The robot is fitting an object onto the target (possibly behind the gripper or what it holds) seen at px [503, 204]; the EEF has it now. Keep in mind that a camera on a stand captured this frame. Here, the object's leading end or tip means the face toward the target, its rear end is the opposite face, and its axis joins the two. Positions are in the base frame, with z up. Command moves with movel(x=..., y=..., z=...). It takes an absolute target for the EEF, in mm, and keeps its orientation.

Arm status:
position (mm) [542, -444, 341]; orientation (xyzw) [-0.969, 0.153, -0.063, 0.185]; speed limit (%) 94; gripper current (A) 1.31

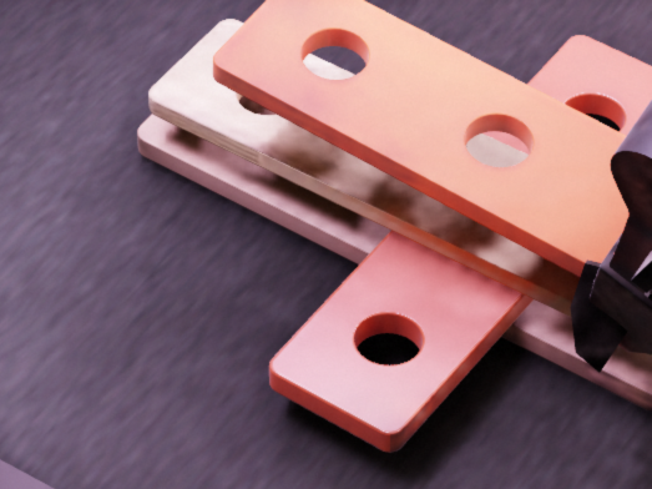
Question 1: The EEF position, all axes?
[542, -444, 341]
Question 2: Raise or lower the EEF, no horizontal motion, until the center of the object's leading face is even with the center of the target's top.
movel(x=542, y=-444, z=326)
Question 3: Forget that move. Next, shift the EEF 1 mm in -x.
movel(x=541, y=-444, z=341)
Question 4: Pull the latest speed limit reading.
94%
